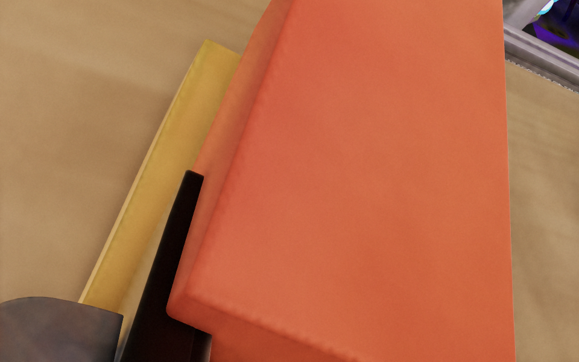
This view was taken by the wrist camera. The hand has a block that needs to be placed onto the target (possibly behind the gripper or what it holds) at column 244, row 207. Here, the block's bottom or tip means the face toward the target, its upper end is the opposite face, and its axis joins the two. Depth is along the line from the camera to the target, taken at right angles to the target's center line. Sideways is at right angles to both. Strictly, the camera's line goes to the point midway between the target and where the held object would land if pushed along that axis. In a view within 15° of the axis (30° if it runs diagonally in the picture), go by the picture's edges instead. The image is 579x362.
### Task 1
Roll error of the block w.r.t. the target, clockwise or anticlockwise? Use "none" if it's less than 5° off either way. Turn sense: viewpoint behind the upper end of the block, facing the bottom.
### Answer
none
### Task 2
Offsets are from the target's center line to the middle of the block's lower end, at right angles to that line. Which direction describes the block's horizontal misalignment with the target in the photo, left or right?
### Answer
Right
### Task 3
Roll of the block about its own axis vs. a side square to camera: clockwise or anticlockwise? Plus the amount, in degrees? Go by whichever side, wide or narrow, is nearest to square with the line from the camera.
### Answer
Anticlockwise, 24°
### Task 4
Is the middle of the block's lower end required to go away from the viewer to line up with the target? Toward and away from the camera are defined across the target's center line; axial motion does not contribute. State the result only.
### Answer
No
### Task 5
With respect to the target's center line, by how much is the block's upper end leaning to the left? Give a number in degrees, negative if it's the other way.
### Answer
1
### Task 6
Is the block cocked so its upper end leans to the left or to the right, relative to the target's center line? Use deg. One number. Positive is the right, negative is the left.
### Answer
-1
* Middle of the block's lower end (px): (286, 205)
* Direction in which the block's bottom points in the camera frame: [-0.47, 0.49, 0.74]
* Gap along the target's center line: 3 mm
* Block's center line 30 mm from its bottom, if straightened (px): (381, 114)
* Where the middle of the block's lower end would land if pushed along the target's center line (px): (278, 212)
